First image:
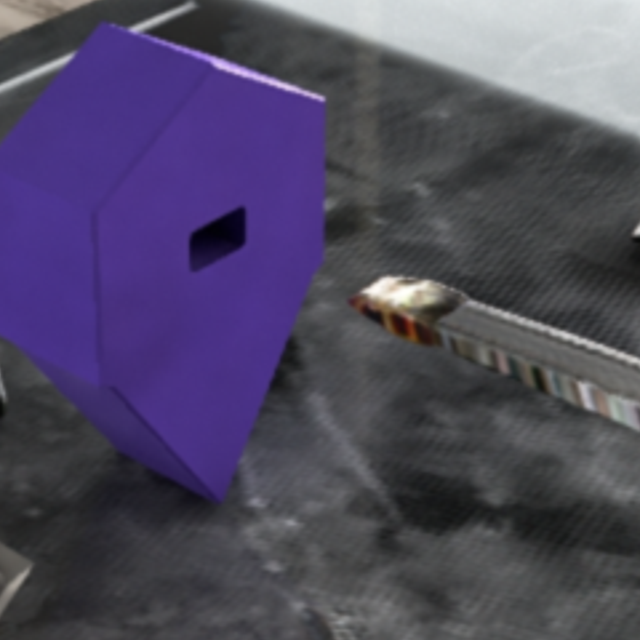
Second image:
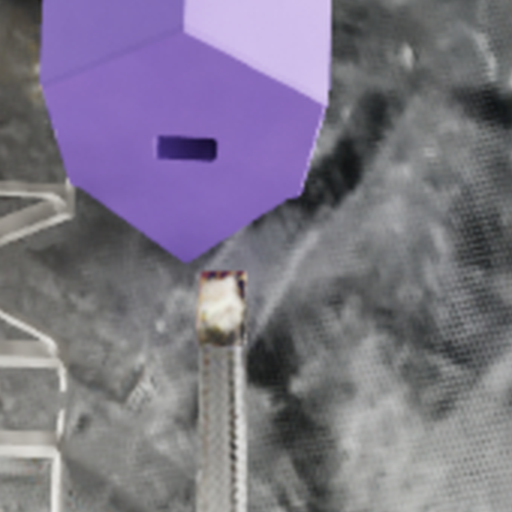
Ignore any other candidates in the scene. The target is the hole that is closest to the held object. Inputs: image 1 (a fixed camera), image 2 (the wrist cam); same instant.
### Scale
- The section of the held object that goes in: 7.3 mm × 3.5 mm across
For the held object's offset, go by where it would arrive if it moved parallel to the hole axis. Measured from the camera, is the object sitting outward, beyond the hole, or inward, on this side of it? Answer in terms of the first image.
Outward

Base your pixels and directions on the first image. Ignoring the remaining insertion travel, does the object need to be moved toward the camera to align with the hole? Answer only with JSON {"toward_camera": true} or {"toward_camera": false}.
{"toward_camera": true}
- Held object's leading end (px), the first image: [365, 289]
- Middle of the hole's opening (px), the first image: [218, 239]
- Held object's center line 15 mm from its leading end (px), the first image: [483, 334]
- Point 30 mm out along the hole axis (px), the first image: [441, 336]
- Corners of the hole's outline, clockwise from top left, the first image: [188, 233], [246, 203], [246, 245], [189, 275]
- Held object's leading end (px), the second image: [222, 271]
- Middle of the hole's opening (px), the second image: [185, 148]
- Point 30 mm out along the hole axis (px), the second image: [178, 364]
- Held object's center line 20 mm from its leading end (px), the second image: [222, 410]
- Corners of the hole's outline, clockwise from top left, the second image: [152, 135], [218, 138], [216, 161], [153, 158]
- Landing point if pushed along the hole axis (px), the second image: [226, 163]
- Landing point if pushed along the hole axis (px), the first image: [254, 241]

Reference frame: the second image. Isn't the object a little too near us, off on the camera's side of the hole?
No

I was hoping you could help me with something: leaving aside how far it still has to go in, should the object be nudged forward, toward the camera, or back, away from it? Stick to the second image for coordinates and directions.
forward
